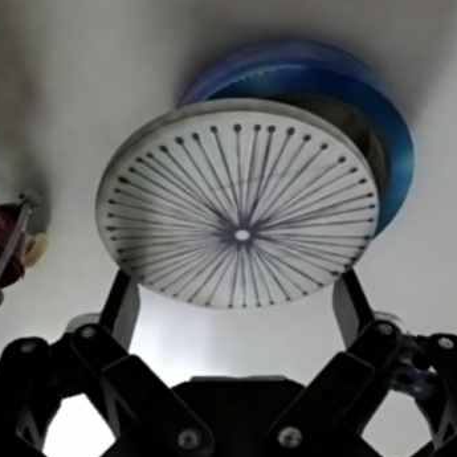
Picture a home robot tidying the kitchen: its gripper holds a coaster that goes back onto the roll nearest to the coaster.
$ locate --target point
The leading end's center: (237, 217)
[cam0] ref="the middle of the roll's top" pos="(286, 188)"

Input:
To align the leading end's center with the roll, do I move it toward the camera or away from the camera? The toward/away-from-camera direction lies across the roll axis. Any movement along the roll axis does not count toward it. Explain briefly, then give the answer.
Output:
Leading end at (237, 217), roll at (286, 188)
Gap along the axis ≈ 10.3 mm
Pushed straight on, it lands at (236, 200)
Its miss has a component of 7.2 px away from the camera
Scale that way ≈ 2.02 px/mm
Offset = 7.2 / 2.02 = 3.6 mm
Answer: toward
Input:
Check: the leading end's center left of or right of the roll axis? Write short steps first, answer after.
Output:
Leading end at (237, 217), roll at (286, 188)
Gap along the axis ≈ 10.3 mm
Pushed straight on, it lands at (236, 200)
Its miss has a component of 50.7 px left
Scale that way ≈ 2.56 px/mm
Offset = 50.7 / 2.56 = 19.8 mm
Answer: left
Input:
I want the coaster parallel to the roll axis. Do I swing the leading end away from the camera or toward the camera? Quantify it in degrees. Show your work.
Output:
If it were straight, the coaster would be seen about 41° from end-on
It's seen about 44° from end-on
Its rear end leans 44 - 41 = 3° away from the camera, so its leading end points toward the camera
Answer: away, 3°
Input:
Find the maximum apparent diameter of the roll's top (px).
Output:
256 px
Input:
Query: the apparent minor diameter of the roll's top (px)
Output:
203 px
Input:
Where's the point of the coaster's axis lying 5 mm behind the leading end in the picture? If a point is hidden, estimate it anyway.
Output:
(237, 226)
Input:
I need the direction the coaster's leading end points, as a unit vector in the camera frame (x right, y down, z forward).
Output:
[-0.02, -0.72, 0.69]
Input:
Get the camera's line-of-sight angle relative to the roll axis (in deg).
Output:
38°
